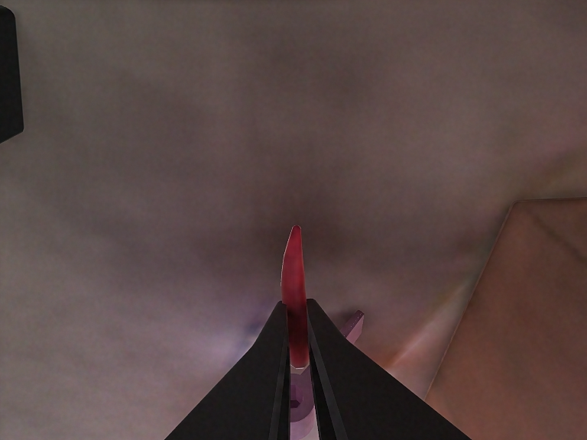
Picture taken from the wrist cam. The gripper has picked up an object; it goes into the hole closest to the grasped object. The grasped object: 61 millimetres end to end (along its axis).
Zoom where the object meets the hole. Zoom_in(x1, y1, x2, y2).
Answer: zoom_in(170, 230, 370, 430)
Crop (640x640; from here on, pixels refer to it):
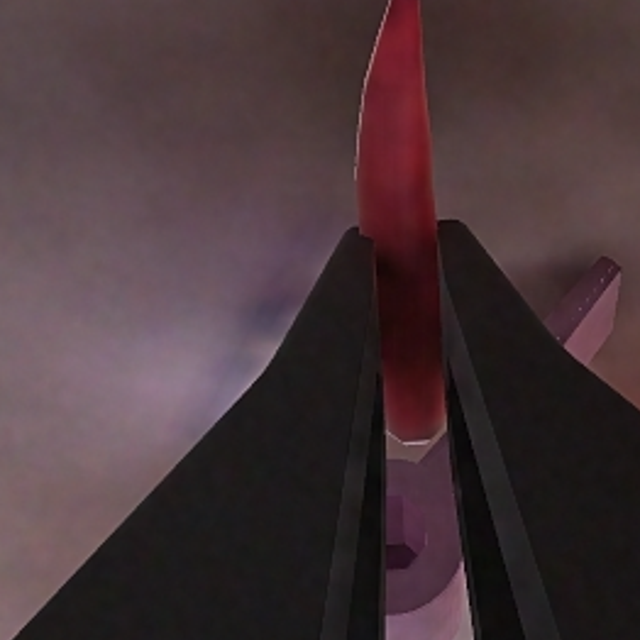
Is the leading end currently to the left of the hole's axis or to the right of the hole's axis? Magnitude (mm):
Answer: right, 4.1 mm
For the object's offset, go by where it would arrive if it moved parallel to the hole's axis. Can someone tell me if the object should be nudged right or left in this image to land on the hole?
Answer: It should be nudged left.
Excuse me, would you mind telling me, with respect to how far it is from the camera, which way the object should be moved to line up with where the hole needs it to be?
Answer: Farther from the camera
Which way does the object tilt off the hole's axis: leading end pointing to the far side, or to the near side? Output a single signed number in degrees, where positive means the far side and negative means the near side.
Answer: -12
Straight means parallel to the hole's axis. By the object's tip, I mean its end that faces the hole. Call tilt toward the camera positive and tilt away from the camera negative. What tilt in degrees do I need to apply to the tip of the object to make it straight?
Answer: -12°
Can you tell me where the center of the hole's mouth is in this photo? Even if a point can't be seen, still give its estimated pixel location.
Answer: (389, 531)
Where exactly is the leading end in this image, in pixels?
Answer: (415, 432)
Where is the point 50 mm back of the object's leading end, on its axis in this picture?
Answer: (392, 80)
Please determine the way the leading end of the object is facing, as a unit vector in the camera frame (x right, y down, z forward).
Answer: [0.05, 0.91, 0.40]
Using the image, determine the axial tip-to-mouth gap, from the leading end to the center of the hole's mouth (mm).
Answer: 31.1 mm
